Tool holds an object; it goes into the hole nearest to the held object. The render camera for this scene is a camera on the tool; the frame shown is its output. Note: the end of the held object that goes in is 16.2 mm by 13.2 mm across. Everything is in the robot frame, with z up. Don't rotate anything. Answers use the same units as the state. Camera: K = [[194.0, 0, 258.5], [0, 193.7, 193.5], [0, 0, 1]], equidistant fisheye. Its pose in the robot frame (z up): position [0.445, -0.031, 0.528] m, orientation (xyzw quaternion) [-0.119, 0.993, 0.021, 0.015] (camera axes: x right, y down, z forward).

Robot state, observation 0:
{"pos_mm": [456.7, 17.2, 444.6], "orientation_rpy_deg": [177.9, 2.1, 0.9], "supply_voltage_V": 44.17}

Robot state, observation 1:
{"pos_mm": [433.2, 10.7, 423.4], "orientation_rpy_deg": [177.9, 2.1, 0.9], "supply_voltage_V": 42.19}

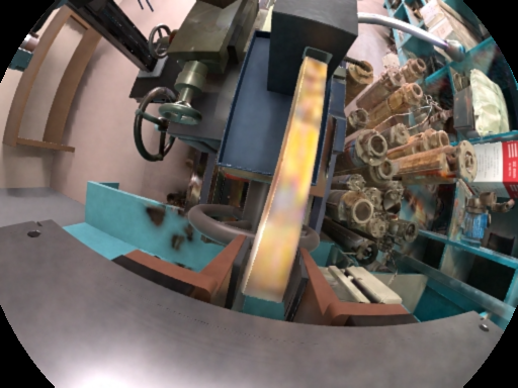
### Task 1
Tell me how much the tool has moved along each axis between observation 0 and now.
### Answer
[-23.5, -6.5, -21.2]
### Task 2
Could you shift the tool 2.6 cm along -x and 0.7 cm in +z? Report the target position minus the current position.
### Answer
[-26.0, 0.0, 7.0]
